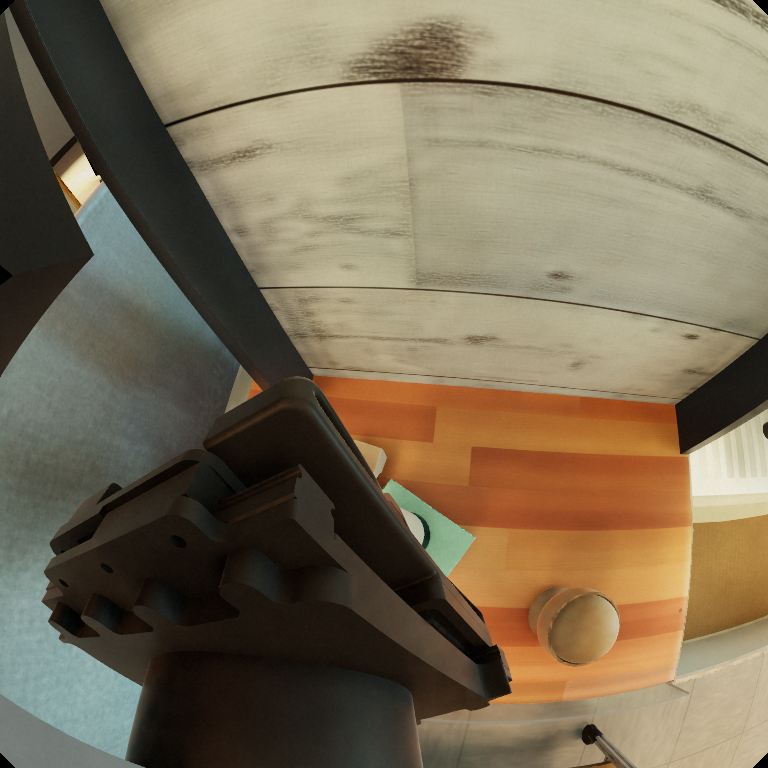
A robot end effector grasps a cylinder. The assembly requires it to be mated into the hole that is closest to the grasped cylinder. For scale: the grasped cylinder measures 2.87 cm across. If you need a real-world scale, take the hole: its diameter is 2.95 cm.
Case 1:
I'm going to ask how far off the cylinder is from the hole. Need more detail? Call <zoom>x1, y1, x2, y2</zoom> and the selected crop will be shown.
<zoom>340, 470, 460, 590</zoom>
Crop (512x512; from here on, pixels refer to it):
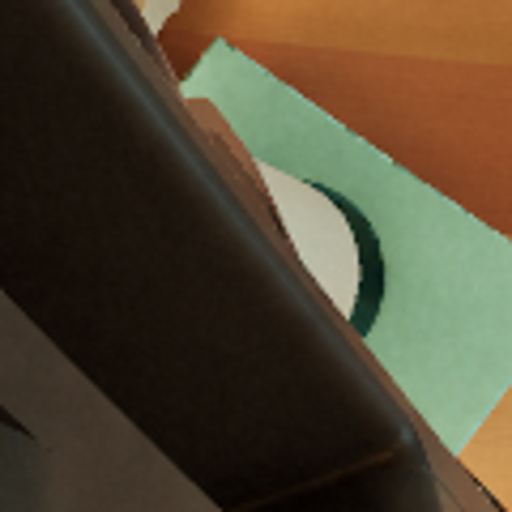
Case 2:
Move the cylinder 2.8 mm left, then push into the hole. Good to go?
No. That move goes the wrong way. Tilt the cylinder's rear end 14 deg right and 5 deg down in the image, pivoting on its leading end. Move the cylinder 2.8 mm right. Then push it straight in.
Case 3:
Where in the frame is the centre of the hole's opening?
(283, 277)
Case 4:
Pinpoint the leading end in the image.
(259, 274)
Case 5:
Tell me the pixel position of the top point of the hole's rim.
(282, 177)
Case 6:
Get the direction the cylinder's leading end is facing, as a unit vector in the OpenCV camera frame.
[0.35, 0.46, 0.82]
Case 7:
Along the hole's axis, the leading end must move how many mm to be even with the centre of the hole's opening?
Can't tell exactly when looking along the axis: roughly 0 to 20 mm. A side view would help.
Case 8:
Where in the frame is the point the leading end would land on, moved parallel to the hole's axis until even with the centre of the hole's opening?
(263, 274)
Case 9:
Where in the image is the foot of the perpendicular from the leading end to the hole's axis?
(280, 277)
